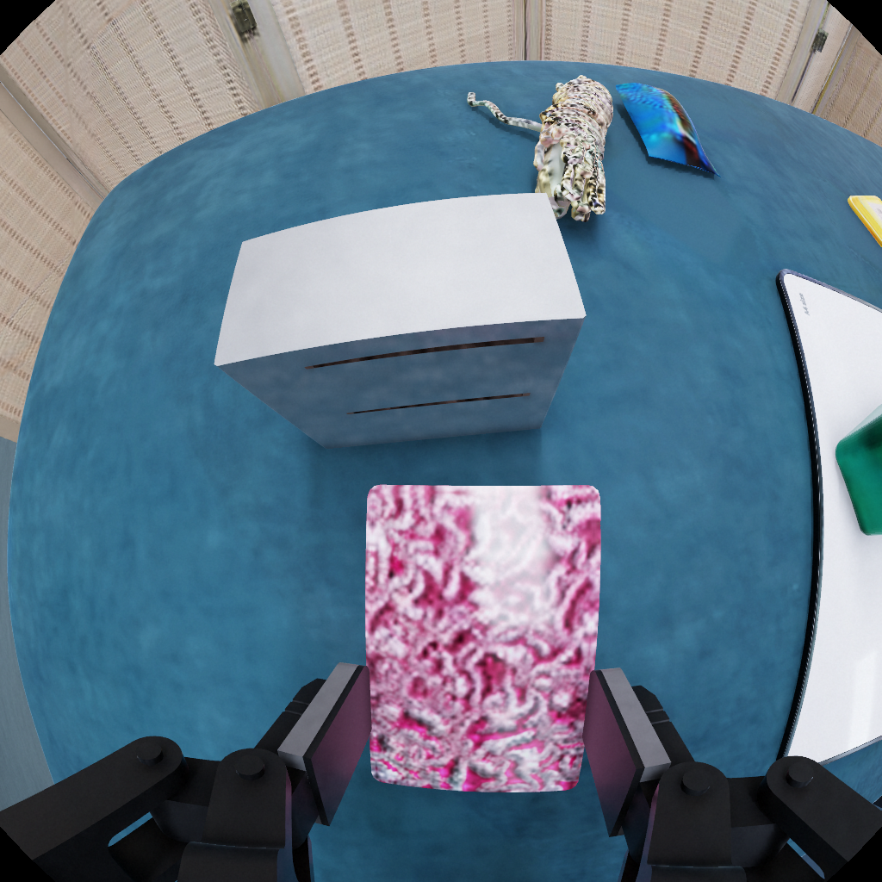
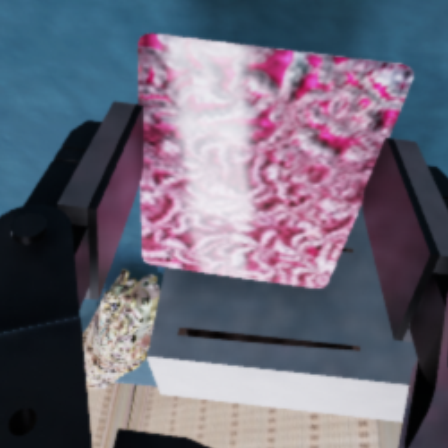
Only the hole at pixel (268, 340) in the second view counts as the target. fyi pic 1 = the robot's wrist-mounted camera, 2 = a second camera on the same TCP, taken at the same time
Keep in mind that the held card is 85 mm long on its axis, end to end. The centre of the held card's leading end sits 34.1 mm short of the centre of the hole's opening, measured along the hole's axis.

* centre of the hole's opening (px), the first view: (420, 351)
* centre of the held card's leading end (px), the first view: (484, 485)
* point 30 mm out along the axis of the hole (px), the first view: (427, 468)
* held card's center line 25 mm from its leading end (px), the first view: (482, 590)
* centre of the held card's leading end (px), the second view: (233, 276)
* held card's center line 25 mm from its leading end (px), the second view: (243, 227)
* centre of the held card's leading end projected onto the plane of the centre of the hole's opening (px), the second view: (233, 318)
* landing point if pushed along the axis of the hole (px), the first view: (470, 357)
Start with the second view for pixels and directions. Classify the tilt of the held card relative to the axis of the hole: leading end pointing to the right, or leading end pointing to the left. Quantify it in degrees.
5.5° left
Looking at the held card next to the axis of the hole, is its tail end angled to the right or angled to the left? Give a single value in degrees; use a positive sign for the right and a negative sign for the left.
5.5
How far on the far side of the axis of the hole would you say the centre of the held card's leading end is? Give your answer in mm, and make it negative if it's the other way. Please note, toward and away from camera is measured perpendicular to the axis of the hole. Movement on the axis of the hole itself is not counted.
6
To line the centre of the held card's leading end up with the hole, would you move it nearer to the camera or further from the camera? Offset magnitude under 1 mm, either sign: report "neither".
nearer
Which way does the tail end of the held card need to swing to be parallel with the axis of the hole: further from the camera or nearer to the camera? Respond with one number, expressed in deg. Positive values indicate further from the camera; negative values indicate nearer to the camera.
-6.2
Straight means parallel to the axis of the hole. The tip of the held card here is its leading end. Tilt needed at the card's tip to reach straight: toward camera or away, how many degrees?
Away, 6.2°
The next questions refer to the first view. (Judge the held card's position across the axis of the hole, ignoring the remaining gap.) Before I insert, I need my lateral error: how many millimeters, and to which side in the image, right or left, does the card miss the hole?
13 mm, right
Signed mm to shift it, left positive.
13 mm
